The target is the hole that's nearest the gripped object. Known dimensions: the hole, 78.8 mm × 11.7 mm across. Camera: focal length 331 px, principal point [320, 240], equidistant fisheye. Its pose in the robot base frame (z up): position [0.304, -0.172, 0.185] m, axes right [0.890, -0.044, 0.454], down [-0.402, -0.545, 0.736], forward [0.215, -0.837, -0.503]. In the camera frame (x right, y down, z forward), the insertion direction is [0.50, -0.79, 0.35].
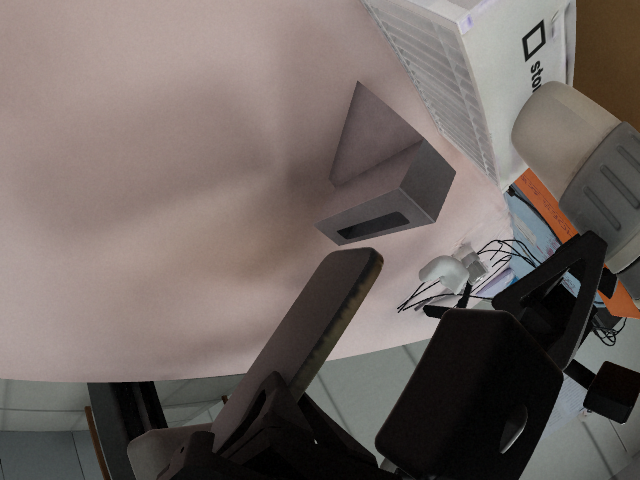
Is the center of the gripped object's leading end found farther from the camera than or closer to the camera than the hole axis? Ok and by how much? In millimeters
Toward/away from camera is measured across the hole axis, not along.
0.6 mm farther
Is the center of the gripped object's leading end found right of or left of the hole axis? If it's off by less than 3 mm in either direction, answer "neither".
neither
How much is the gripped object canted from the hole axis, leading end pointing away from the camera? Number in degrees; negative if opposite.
-5
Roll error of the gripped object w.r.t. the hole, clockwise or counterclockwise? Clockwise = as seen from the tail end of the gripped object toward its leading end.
counterclockwise
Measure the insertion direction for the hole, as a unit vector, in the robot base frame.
[0.84, 0.12, -0.53]
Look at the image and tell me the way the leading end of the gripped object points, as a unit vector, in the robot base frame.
[0.86, 0.19, -0.47]
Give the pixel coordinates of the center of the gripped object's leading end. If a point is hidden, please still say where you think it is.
[355, 251]
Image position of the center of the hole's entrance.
[368, 227]
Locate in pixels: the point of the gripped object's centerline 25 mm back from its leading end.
[335, 283]
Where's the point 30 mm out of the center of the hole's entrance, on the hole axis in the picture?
[348, 263]
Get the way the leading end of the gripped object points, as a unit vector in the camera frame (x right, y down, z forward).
[0.54, -0.80, 0.27]
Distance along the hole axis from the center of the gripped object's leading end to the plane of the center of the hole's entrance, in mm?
20.0 mm
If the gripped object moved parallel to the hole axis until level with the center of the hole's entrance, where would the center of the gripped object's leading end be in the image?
[369, 228]
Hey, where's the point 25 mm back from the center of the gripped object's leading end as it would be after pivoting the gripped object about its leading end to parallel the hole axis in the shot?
[337, 283]
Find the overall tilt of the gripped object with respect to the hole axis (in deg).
5
